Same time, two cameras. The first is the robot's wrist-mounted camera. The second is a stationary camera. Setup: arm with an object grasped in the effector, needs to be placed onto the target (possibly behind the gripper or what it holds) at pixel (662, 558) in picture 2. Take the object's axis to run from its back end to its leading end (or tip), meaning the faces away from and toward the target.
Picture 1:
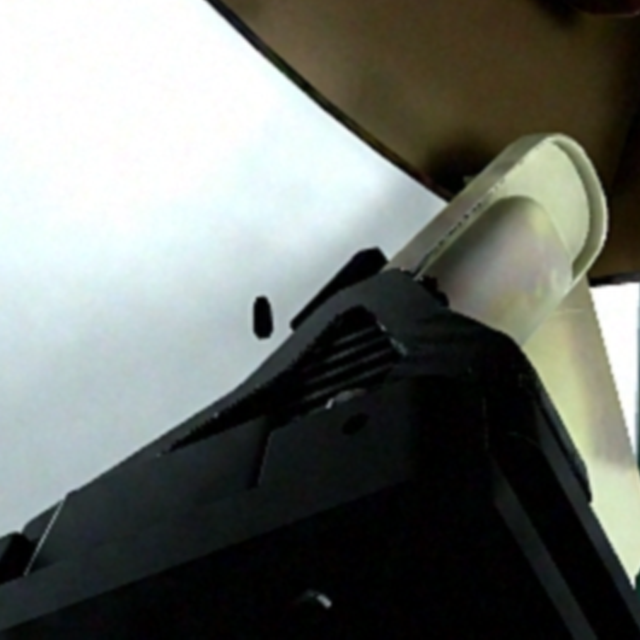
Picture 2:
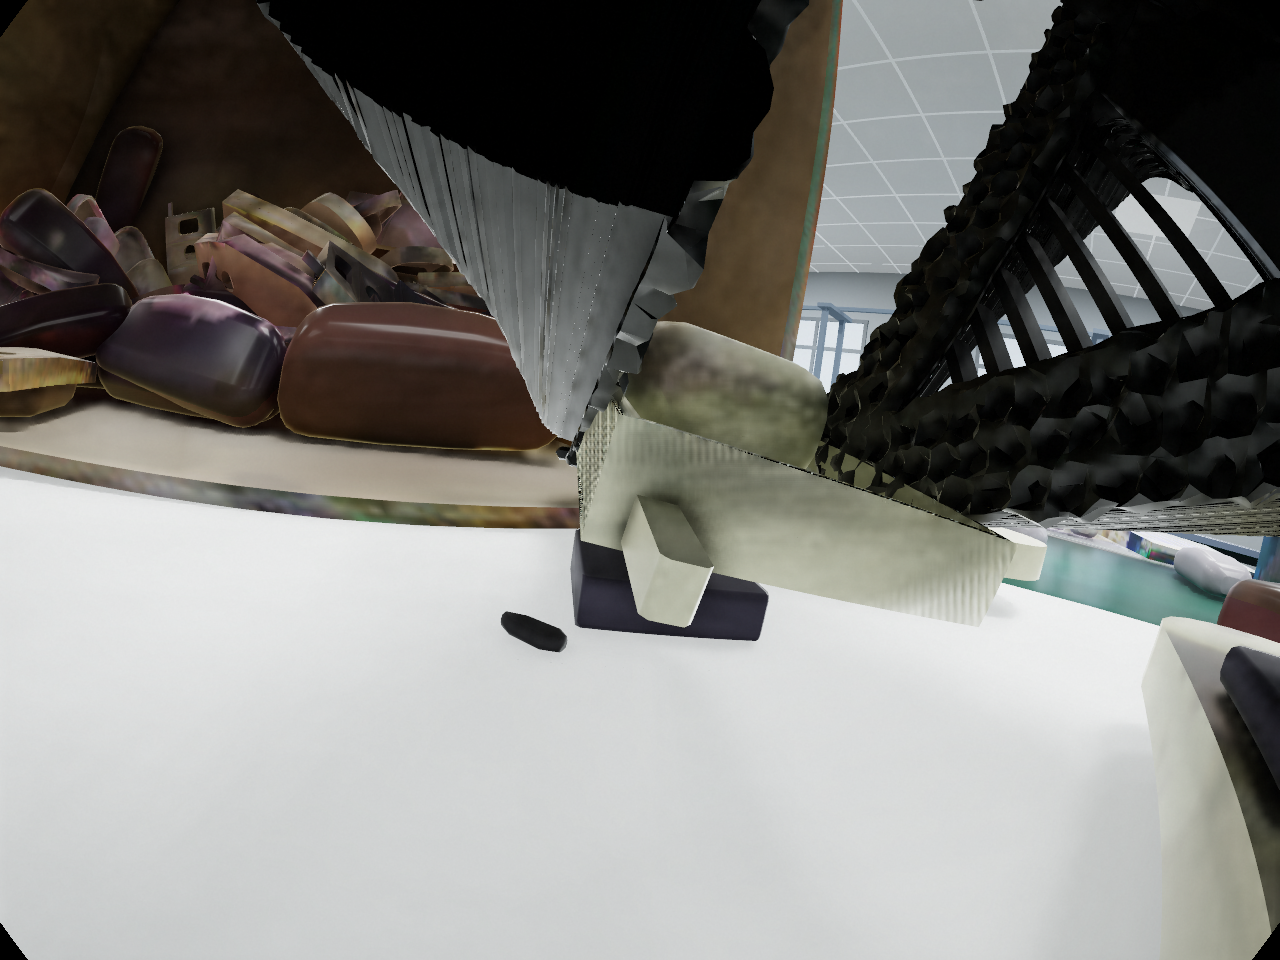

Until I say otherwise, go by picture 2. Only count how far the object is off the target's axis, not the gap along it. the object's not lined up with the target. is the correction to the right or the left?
to the left
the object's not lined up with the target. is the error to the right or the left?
to the right
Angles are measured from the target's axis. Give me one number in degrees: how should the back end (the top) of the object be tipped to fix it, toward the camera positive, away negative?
-5.9°
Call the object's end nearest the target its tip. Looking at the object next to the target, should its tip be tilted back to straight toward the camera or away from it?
Its tip should be tilted back toward the camera.
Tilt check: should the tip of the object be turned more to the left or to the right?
right
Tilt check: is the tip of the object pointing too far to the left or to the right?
left
